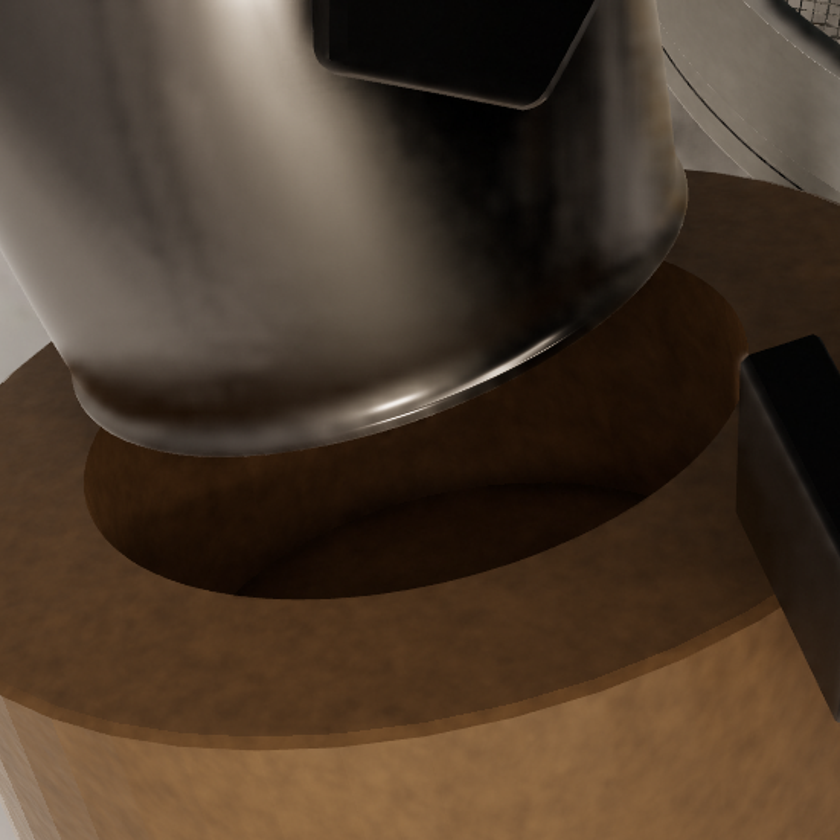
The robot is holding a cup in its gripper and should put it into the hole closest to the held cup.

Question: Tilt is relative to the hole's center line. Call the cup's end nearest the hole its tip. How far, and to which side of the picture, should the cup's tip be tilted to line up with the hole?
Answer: 5° to the left
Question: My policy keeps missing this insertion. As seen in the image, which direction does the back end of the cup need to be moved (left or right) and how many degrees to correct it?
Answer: Right, 5 degrees
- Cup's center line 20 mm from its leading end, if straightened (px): (328, 108)
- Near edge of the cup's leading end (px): (405, 429)
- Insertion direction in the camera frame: [0.27, 0.80, 0.53]
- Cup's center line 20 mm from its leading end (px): (312, 113)
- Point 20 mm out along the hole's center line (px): (363, 239)
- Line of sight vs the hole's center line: 61°
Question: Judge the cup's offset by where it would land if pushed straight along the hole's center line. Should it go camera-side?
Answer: Yes.
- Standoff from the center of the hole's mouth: 0.0138 m
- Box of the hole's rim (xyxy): [85, 240, 745, 599]
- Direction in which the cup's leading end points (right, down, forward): [0.35, 0.78, 0.52]
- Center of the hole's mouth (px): (401, 398)
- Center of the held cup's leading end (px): (368, 277)
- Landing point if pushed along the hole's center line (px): (394, 384)
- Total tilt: 5°
